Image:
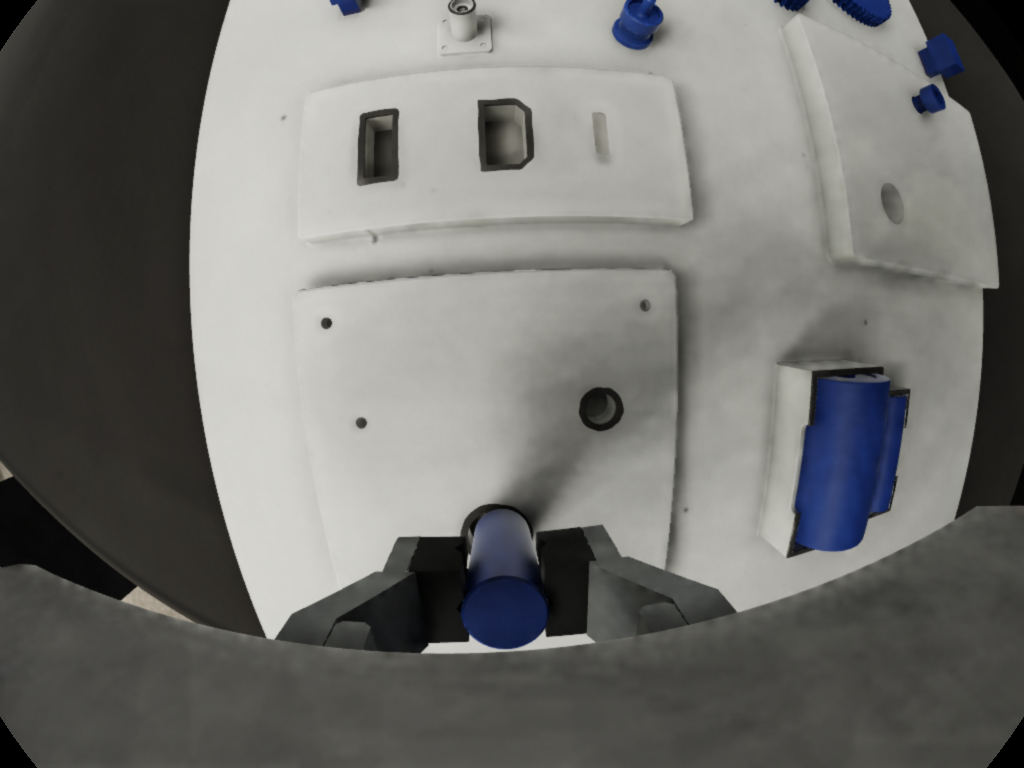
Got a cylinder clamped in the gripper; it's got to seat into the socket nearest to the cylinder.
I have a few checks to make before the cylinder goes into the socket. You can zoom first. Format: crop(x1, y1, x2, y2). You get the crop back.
crop(340, 450, 610, 720)
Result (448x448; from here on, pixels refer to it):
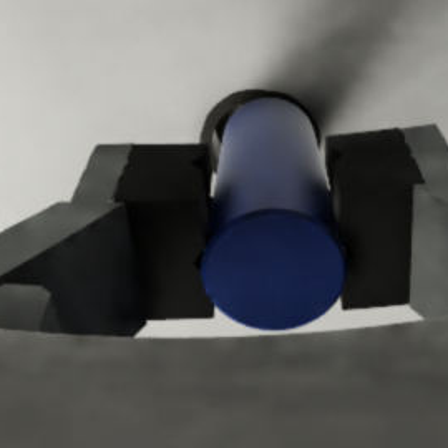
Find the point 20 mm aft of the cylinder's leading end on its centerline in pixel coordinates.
(270, 180)
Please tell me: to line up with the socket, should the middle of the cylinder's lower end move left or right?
left
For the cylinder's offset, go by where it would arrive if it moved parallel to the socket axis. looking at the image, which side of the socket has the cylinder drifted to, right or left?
right
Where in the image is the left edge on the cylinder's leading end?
(223, 141)
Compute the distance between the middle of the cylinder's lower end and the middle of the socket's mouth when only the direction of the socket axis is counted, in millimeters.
3
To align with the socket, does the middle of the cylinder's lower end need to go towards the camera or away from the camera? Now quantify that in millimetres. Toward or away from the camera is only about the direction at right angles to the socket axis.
2 mm away
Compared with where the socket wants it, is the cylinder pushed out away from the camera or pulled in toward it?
Pulled in
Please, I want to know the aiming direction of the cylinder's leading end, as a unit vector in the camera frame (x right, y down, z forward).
[-0.04, 0.04, 1.00]
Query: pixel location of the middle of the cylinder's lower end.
(268, 140)
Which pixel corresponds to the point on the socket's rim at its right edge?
(309, 142)
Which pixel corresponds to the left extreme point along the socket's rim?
(211, 144)
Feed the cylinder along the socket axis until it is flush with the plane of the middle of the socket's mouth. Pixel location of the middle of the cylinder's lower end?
(268, 132)
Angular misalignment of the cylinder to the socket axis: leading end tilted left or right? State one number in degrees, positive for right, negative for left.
0.1
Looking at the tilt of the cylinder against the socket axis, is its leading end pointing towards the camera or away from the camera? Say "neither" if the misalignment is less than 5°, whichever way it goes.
away
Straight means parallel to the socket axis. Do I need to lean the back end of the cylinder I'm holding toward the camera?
No.
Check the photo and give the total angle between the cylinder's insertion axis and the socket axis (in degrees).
11.1
